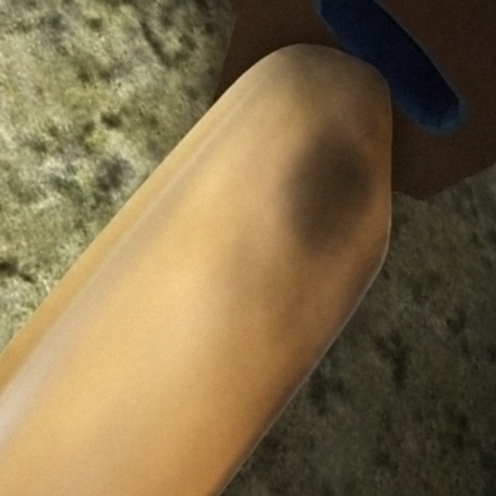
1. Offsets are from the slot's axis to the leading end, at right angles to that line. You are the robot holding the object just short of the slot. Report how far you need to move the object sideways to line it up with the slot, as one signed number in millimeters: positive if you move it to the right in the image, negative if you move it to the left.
+2.2 mm
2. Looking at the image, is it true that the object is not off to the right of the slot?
Yes
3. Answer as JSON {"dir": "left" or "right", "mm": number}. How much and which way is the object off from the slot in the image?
{"dir": "left", "mm": 2.2}
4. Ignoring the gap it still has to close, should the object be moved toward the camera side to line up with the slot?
Yes
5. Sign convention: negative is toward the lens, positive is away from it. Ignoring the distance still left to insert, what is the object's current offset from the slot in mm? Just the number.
1.7
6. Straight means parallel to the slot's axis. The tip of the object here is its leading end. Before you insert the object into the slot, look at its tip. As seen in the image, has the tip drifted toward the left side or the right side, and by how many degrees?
The right side, 3.4 degrees
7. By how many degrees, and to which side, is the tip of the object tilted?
3.4° to the right
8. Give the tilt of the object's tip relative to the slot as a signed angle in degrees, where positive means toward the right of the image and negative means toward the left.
+3.4°
